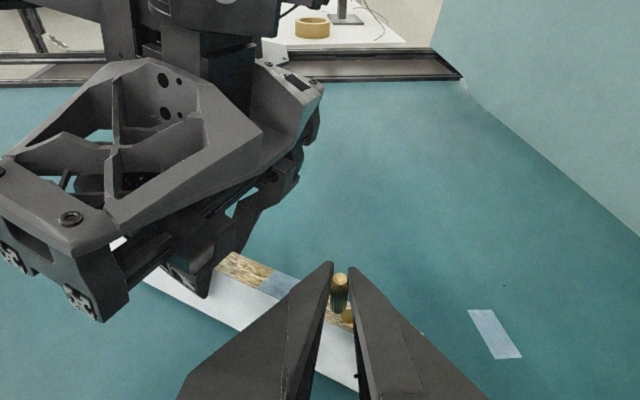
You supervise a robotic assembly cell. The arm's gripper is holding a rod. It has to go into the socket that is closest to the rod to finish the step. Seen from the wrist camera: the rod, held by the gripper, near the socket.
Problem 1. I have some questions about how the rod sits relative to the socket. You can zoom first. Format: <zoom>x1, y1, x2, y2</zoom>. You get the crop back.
<zoom>290, 250, 390, 350</zoom>
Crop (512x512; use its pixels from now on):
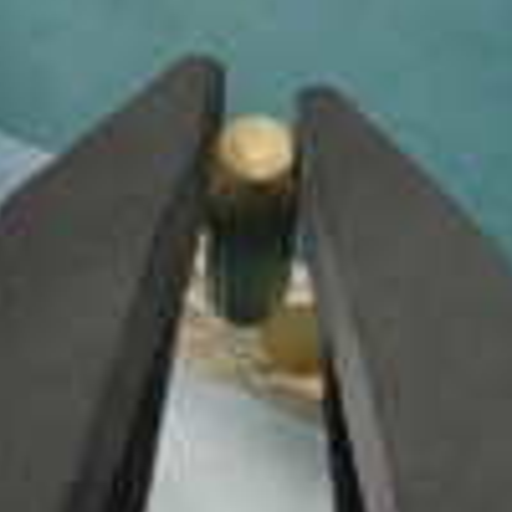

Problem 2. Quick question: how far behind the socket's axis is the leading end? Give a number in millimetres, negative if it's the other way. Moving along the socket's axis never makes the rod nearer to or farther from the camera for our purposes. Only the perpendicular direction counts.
-2.6

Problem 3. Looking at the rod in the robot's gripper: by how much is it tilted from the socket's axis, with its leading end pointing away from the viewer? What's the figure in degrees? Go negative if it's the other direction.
6

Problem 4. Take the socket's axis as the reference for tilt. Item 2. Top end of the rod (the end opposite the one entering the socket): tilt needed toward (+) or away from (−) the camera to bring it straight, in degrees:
-6°

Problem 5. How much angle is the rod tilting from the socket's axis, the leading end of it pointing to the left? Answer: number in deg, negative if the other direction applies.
-1

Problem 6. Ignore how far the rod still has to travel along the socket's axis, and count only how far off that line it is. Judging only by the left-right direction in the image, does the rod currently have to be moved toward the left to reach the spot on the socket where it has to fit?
No

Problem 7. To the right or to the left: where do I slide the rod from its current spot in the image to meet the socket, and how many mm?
To the right, 5.5 mm
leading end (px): (246, 299)
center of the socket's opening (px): (301, 339)
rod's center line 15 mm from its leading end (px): (252, 210)
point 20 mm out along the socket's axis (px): (319, 207)

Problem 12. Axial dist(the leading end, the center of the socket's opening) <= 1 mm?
no
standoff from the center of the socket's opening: 8.7 mm
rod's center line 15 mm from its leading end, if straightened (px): (257, 195)
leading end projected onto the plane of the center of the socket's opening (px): (240, 355)
